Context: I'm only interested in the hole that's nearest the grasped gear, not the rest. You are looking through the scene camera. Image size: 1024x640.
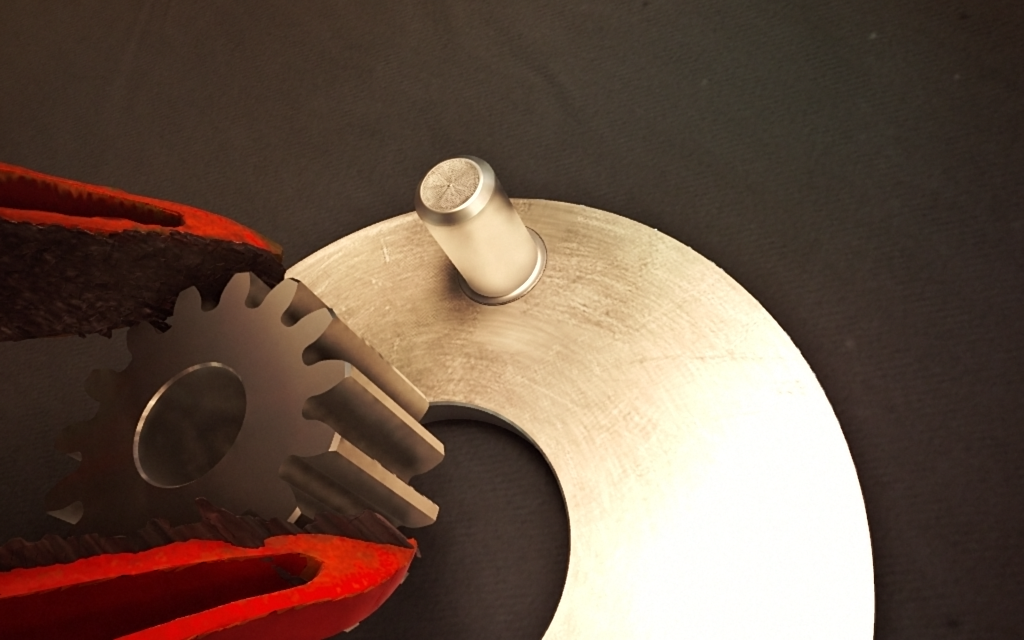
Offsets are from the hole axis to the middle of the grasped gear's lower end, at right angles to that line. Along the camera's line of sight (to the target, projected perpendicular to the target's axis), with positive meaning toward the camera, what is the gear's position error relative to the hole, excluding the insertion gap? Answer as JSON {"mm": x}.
{"mm": -5.5}
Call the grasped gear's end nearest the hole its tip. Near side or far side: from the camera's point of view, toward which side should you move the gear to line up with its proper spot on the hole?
Near side
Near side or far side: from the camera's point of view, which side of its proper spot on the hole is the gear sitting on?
Far side
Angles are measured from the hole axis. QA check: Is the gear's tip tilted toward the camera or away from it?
The tip is tilted 4° toward the camera.
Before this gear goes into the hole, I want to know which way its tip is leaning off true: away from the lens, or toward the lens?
Toward the lens
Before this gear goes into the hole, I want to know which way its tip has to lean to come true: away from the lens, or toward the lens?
Away from the lens
